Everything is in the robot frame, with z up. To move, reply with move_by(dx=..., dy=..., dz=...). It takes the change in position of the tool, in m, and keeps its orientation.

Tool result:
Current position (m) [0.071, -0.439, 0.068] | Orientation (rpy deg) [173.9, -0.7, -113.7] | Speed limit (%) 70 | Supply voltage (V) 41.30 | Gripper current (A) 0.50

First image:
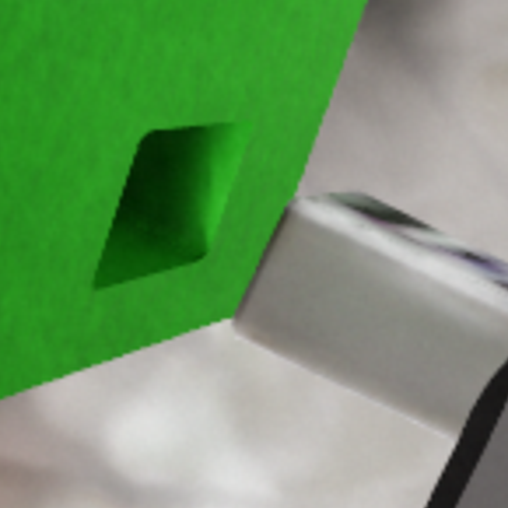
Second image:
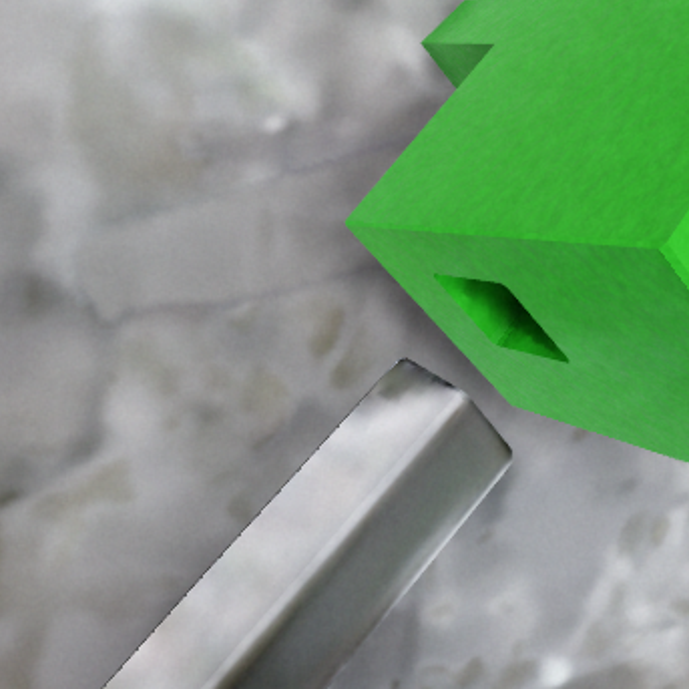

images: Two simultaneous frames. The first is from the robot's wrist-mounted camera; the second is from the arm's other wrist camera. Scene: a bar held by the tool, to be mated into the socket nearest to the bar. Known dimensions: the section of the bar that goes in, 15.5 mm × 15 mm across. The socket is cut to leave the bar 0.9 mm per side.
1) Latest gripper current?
0.50 A
